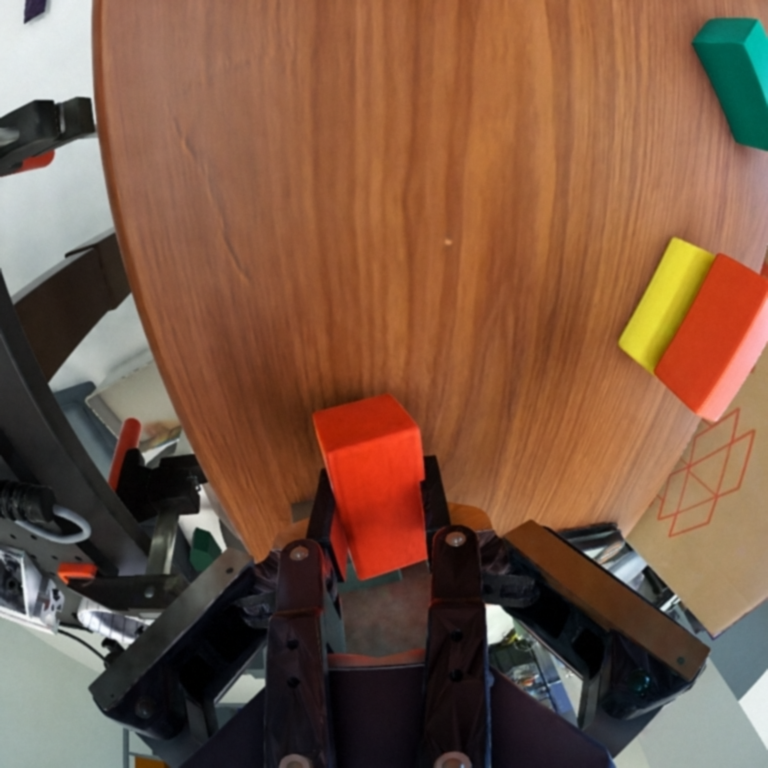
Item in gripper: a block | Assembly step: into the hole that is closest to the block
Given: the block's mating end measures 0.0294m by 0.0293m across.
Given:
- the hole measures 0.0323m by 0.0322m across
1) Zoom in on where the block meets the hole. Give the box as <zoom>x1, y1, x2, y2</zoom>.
<zoom>250, 420, 530, 700</zoom>
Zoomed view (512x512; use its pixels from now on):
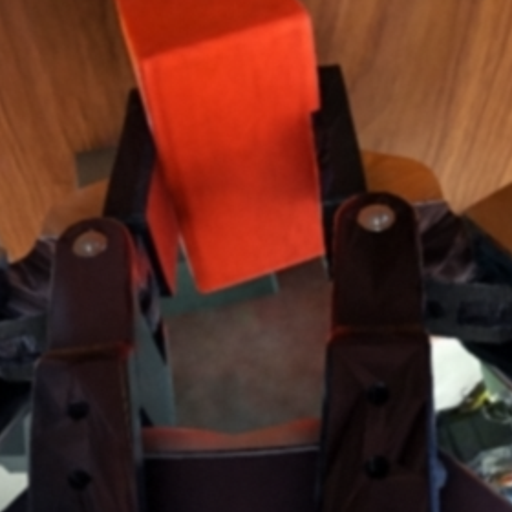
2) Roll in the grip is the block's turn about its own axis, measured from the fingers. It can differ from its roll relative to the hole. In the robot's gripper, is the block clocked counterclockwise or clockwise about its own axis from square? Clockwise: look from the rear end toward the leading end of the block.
Counterclockwise
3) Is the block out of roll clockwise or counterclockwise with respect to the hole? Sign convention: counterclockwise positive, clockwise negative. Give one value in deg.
+7.9
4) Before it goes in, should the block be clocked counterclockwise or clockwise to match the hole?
clockwise
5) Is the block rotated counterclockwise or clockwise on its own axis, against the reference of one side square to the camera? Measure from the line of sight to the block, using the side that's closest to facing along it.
Counterclockwise
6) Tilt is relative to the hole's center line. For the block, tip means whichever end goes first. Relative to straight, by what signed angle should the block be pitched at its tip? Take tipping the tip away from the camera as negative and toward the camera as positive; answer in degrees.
-12.5°
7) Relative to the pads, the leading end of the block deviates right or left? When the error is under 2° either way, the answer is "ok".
ok
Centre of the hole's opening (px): (196, 247)
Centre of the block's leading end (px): (246, 230)
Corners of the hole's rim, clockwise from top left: (122, 204), (250, 178), (280, 292), (136, 321)
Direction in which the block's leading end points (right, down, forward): [0.12, 0.91, 0.40]
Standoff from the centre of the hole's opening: 7.4 mm
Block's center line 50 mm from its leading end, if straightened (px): (215, 85)
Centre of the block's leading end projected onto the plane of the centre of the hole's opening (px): (249, 245)
